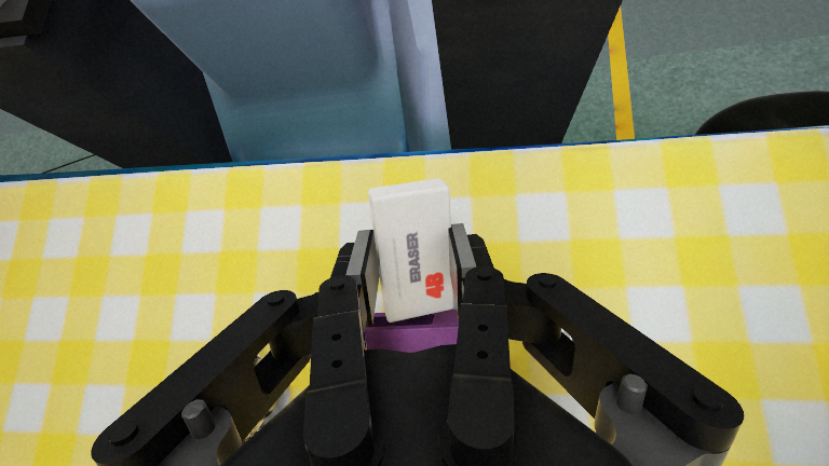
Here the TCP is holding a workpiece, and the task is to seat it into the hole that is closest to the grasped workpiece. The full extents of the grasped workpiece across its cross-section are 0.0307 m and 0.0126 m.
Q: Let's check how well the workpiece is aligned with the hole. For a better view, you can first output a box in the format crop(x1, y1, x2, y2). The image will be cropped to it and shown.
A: crop(320, 140, 540, 360)
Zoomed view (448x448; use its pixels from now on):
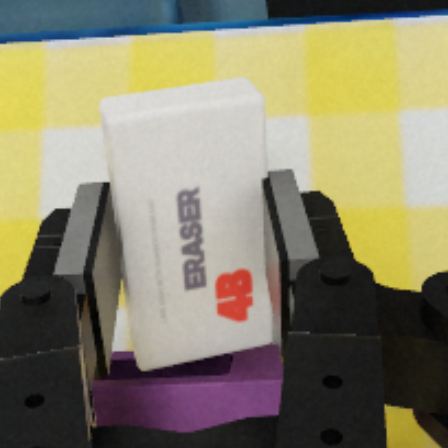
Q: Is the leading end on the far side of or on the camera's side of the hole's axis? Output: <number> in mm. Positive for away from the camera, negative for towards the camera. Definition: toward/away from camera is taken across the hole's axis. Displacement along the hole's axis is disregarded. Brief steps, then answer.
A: Leading end at (201, 343), hole at (161, 367)
Gap along the axis ≈ 5.5 mm
Pushed straight in, it lands at (203, 367)
Its miss has a component of 4.0 px towards the camera
Scale that way ≈ 1.44 px/mm
Offset = 4.0 / 1.44 = 2.8 mm
=> -2.8
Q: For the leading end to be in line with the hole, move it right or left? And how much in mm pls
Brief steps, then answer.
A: Leading end at (201, 343), hole at (161, 367)
Gap along the axis ≈ 5.5 mm
Pushed straight in, it lands at (203, 367)
Its miss has a component of 41.8 px right
Scale that way ≈ 4.4 px/mm
Offset = 41.8 / 4.4 = 9.5 mm
=> left, 9.5 mm
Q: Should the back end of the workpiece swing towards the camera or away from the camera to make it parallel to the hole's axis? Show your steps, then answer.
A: If it were straight, the workpiece would be seen about 73° from end-on
It's seen about 53° from end-on
Its back end leans 73 - 53 = 20° towards the camera, so its leading end points away from the camera
=> away
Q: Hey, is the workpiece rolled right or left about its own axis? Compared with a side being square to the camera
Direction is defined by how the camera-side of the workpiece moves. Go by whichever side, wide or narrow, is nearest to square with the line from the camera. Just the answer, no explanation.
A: right
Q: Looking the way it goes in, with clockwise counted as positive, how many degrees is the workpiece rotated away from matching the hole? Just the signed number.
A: -19
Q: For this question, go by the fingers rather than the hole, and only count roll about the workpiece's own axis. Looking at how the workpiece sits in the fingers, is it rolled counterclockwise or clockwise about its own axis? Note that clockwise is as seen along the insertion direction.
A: counterclockwise
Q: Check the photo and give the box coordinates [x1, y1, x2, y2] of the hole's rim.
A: [85, 354, 233, 381]
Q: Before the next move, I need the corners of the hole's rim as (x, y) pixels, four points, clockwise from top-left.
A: (100, 360), (233, 354), (228, 374), (85, 381)
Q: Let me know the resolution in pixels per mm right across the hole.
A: 4.4
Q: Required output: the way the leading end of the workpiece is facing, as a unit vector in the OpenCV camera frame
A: [0.07, 0.89, 0.44]
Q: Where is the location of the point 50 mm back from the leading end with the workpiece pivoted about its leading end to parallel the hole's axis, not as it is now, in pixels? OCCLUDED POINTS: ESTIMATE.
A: (181, 122)
